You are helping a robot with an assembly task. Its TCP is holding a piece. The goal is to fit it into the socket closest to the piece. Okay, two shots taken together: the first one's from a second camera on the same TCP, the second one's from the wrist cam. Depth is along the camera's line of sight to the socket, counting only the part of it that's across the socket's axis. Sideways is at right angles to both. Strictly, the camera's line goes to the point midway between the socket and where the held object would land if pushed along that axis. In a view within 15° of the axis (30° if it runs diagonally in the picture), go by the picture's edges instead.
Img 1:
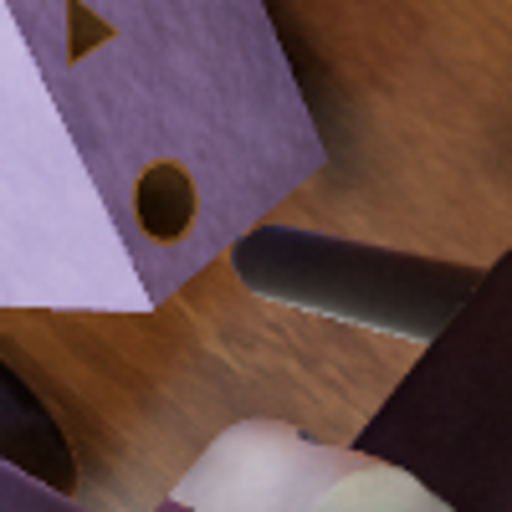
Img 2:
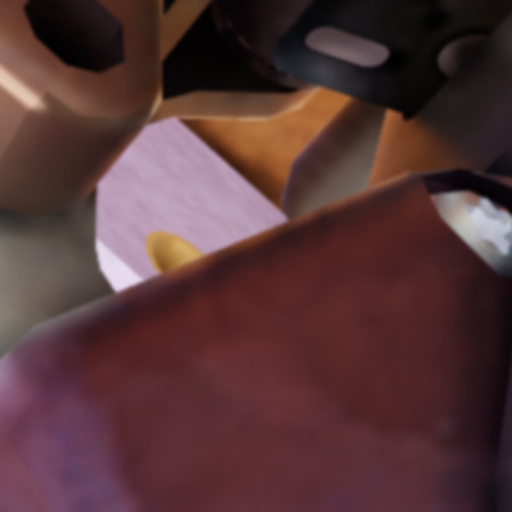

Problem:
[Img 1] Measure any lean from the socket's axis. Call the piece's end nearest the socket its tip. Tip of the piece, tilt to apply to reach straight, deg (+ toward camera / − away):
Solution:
13°

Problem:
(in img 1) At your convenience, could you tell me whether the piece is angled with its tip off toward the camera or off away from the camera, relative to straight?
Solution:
Away

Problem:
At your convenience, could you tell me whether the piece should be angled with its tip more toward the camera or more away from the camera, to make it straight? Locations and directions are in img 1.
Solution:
Toward

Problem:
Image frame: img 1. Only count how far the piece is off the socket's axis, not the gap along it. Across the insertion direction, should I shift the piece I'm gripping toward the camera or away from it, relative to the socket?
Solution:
I should shift it away from the camera.

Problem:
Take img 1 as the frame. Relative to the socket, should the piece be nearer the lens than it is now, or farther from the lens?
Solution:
Farther

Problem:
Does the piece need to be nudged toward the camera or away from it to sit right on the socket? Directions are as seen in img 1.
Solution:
Away from it

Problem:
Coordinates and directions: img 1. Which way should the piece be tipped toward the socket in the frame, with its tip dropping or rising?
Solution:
dropping

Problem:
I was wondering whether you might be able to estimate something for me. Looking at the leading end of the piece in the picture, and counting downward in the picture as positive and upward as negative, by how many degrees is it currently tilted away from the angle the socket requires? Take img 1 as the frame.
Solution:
-7°

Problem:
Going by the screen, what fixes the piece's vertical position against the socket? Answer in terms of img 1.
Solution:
Bring it higher

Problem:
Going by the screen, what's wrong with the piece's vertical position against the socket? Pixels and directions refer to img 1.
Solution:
It's low
